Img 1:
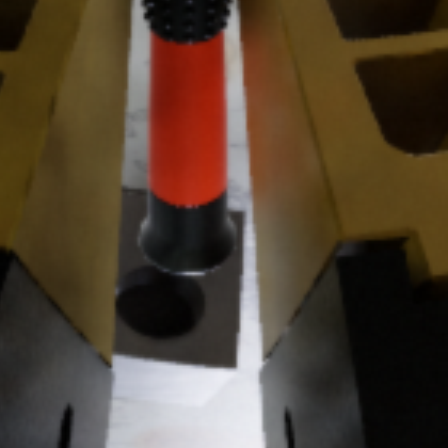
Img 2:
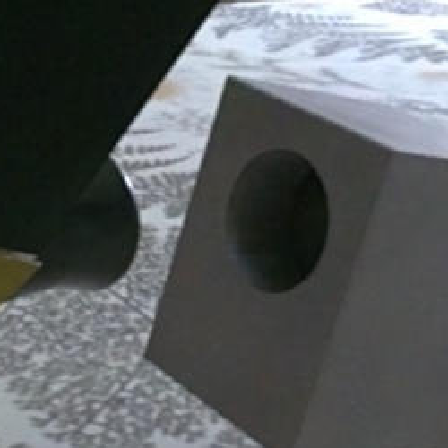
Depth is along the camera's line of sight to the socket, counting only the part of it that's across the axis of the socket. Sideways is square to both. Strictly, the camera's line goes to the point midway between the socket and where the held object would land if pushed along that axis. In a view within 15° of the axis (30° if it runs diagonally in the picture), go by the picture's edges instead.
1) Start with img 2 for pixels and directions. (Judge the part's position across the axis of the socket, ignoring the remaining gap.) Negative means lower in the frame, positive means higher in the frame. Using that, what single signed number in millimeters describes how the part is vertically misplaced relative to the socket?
-0.7 mm
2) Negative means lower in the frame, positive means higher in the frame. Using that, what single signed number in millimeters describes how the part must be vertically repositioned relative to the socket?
+0.7 mm
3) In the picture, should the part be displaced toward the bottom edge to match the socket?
No
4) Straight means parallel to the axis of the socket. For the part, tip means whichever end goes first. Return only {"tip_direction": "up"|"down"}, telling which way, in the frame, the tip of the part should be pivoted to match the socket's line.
{"tip_direction": "down"}
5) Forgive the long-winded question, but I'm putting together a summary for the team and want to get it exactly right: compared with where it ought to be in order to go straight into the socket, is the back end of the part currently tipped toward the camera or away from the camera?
Toward
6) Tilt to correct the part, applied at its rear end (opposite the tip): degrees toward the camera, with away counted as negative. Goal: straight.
-8°
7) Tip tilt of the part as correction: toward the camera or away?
As correction, the tip should be tilted 8° toward the camera.
